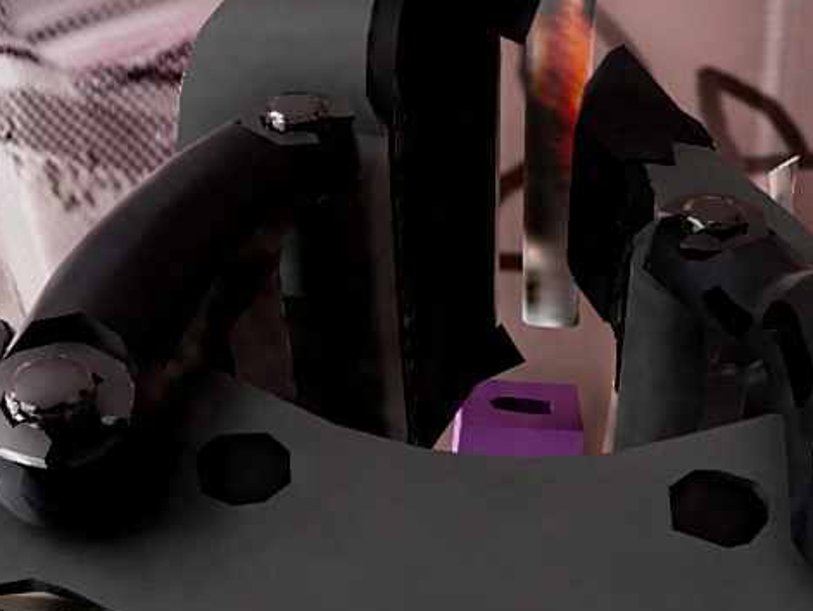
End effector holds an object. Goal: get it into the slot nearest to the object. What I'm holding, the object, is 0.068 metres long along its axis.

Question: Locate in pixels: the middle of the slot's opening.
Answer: (523, 405)
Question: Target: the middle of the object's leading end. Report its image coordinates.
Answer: (550, 323)
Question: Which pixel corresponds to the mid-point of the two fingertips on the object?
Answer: (558, 103)
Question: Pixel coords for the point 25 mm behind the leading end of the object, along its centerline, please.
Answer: (557, 186)
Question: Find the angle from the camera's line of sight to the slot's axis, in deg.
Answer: 51°
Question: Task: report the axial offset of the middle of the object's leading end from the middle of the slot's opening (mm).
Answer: 8.6 mm
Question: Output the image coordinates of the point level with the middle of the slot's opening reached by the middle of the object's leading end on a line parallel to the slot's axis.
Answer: (543, 367)
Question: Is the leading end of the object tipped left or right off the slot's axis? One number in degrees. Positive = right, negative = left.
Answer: +5
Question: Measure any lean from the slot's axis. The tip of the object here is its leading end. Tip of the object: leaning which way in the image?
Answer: Right
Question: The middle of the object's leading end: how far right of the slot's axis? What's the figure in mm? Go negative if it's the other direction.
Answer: +2.1
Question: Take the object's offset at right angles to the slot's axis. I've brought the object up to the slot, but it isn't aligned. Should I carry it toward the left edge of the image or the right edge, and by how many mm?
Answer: The left edge, 2.1 mm
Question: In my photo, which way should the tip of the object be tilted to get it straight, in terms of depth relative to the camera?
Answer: Toward the camera
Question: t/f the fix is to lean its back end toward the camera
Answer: false
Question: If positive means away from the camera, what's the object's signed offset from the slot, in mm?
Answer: +10.3 mm
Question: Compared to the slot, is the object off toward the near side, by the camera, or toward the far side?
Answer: Toward the far side, 10.3 mm.
